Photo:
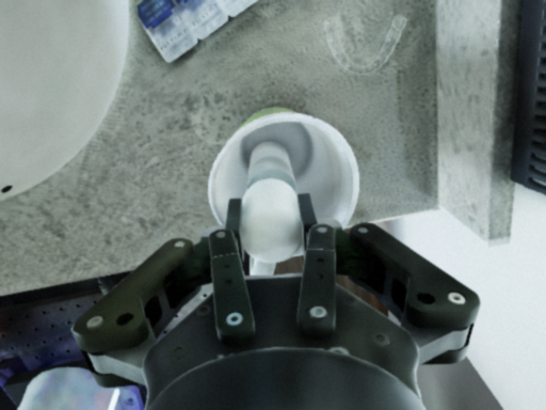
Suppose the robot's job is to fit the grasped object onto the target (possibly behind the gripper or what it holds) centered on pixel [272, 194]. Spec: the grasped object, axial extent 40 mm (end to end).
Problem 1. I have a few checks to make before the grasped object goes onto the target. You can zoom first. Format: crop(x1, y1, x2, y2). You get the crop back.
crop(210, 150, 330, 270)
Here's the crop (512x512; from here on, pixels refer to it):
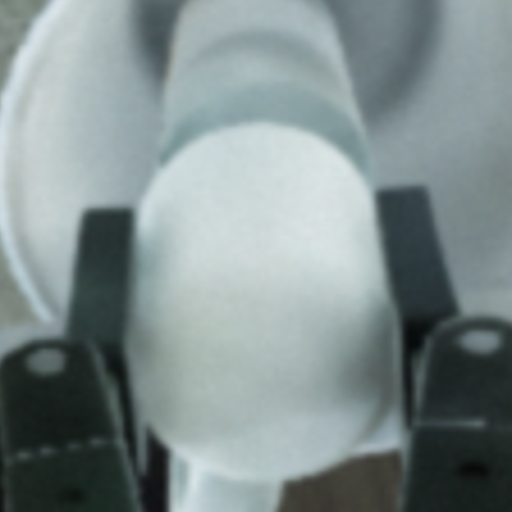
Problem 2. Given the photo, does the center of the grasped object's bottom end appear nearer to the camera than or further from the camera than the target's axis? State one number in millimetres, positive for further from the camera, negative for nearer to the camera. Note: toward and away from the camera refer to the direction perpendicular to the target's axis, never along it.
-0.5
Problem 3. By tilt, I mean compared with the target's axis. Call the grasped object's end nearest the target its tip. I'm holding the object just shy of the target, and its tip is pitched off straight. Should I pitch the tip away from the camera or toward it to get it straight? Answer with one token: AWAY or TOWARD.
AWAY
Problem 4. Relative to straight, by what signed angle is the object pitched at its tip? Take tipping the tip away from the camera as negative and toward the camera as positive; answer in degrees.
+3°
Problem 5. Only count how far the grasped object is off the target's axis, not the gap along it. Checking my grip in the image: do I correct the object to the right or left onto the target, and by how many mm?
Right, 2.1 mm
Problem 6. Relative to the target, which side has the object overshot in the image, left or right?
Left
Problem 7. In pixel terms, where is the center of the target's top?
(266, 189)
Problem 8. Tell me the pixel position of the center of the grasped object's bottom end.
(256, 231)
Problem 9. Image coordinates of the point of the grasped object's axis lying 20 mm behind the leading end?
(261, 297)
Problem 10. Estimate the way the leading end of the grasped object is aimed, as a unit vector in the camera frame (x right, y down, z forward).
[-0.04, -0.45, 0.89]
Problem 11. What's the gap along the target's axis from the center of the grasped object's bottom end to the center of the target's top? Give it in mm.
17.8 mm
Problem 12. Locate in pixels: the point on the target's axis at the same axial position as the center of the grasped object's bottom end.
(271, 233)
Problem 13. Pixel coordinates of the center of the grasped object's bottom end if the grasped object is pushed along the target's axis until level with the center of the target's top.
(253, 187)
